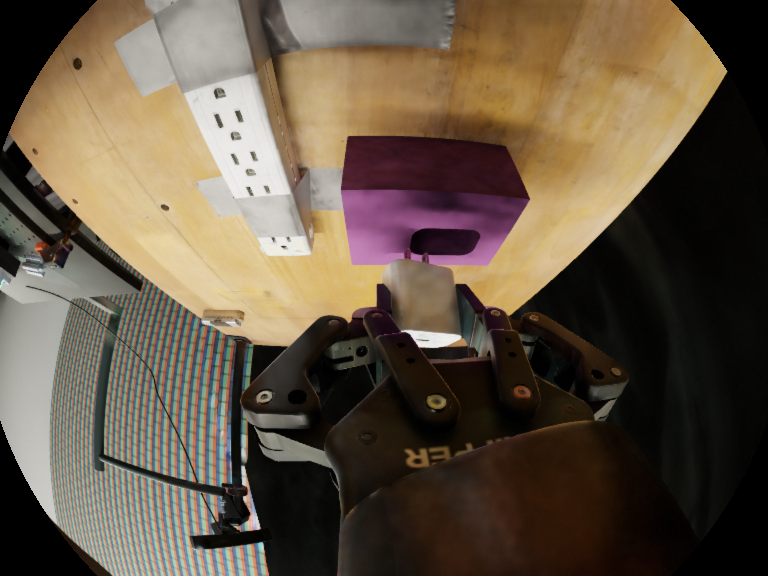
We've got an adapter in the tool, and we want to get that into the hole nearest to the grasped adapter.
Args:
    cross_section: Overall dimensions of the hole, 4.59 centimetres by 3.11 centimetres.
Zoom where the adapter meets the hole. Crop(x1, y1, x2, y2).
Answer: crop(340, 140, 550, 350)
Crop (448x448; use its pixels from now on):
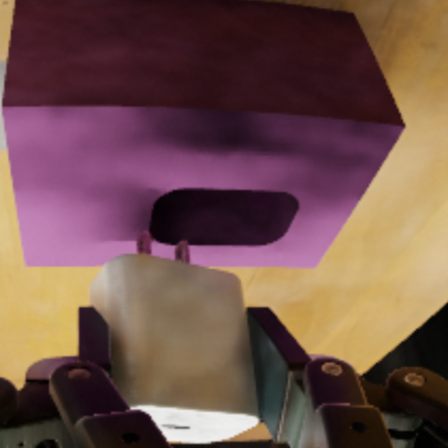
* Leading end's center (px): [162, 238]
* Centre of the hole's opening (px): [223, 219]
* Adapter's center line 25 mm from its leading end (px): [168, 313]
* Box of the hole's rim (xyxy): [149, 188, 299, 246]
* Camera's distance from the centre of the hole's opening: 18.8 cm
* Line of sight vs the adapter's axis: 56°
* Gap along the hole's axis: 8 mm
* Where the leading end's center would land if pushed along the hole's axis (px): [160, 215]
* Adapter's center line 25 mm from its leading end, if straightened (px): [168, 314]
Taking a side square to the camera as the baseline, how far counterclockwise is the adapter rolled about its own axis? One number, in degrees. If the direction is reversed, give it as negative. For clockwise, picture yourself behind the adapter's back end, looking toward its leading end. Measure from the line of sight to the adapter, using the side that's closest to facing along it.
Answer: -30
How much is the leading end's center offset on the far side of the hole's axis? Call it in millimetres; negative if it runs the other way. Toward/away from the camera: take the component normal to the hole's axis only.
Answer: -6
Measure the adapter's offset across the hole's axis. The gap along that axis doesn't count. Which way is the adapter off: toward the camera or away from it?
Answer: Toward the camera, 6 mm.
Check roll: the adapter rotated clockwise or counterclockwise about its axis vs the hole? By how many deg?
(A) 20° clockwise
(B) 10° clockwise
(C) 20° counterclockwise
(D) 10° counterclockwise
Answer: A
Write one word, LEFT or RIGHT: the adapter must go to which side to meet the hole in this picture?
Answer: RIGHT
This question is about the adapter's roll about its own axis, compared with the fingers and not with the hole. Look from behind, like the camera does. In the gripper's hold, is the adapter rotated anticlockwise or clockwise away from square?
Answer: It's rotated clockwise by 19 degrees.
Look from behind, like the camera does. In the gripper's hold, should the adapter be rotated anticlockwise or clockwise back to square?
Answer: It should be rotated anticlockwise by 19 degrees.
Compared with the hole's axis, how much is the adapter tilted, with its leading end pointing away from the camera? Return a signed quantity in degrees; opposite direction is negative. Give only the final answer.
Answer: +1
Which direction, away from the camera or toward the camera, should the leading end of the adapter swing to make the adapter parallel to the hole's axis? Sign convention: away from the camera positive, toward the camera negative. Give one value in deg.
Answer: -1
